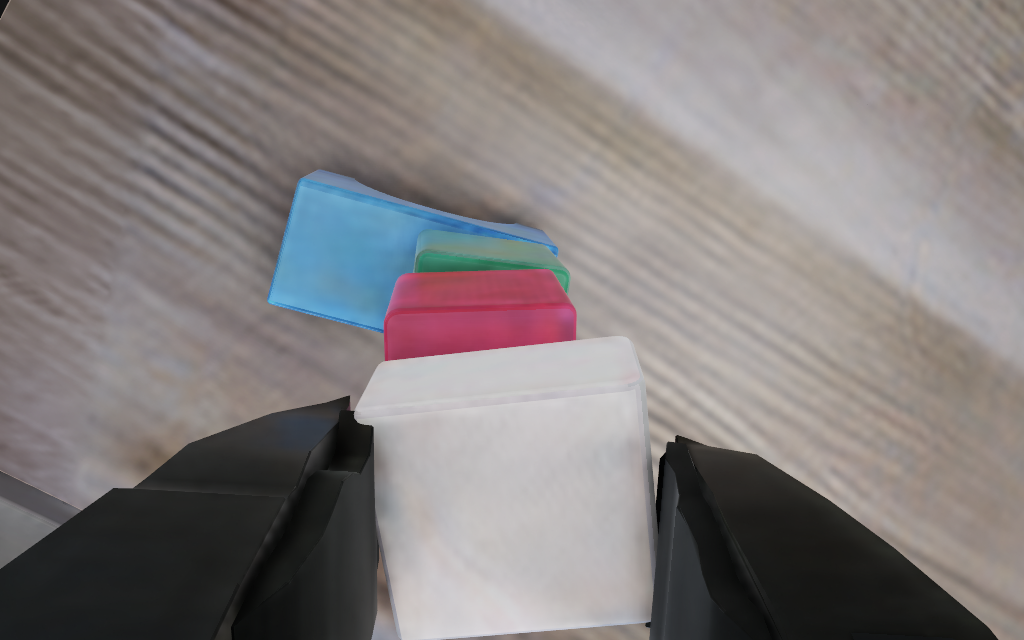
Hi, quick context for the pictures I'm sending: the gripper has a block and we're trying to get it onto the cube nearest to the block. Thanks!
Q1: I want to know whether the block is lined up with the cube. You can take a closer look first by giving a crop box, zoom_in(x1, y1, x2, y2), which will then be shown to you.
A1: zoom_in(330, 170, 800, 640)
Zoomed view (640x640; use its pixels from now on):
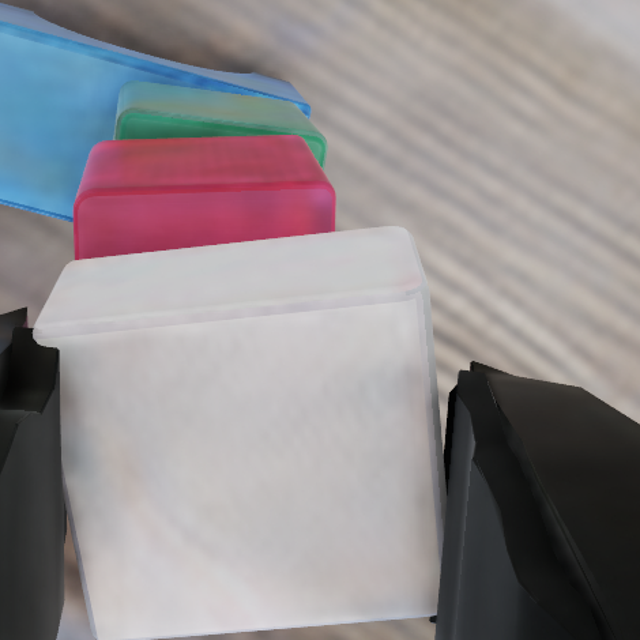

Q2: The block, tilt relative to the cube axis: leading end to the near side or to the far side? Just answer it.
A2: Near side

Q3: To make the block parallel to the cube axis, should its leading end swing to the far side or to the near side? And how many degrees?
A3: 3 degrees to the far side

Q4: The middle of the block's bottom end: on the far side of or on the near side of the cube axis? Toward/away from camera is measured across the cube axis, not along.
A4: Near side

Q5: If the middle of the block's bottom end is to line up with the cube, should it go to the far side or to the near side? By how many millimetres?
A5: 1.5 mm to the far side

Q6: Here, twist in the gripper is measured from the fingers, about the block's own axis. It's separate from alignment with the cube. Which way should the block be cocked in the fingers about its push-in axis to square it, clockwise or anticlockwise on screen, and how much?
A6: clockwise, 10°

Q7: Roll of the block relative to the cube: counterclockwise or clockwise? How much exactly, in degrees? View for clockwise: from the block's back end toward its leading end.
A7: 8 degrees counterclockwise

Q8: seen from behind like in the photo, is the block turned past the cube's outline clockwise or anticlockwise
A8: anticlockwise

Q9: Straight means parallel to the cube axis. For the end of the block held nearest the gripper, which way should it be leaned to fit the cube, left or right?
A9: right

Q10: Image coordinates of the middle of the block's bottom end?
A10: [255, 388]

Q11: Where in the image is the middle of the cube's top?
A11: [207, 316]

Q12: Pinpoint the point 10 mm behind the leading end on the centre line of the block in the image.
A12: [251, 445]

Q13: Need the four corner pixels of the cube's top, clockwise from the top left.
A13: [70, 188], [338, 183], [333, 434], [80, 444]

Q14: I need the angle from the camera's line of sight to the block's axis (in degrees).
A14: 28

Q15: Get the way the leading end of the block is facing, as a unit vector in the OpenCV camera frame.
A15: [0.04, -0.31, 0.95]

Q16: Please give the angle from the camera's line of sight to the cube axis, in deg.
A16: 20

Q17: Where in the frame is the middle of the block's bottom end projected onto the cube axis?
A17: [222, 411]

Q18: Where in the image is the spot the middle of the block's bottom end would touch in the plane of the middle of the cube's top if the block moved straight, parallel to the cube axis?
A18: [233, 297]

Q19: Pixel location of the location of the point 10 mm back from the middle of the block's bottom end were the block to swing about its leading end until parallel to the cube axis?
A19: [266, 437]

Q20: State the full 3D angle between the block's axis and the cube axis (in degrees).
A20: 8
